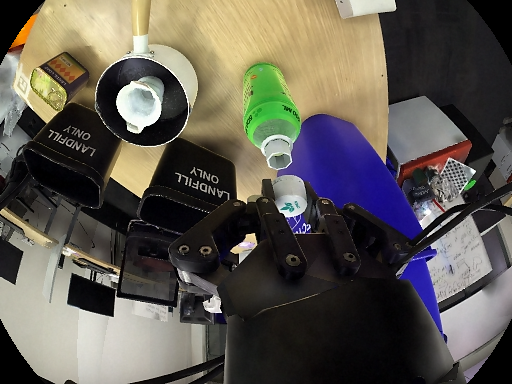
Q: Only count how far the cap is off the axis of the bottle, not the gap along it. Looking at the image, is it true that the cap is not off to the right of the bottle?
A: No
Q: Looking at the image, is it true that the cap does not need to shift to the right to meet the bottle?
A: Yes
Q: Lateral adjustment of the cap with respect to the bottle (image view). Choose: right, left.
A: Left
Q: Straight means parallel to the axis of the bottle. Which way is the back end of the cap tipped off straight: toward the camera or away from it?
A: The back end is tipped toward the camera.
